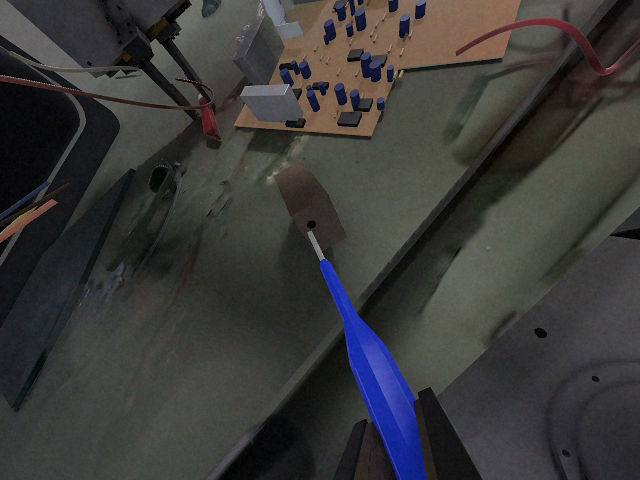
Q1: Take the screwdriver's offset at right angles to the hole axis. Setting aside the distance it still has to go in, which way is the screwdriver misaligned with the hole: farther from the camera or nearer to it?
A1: Nearer

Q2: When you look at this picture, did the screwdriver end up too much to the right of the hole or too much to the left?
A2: left
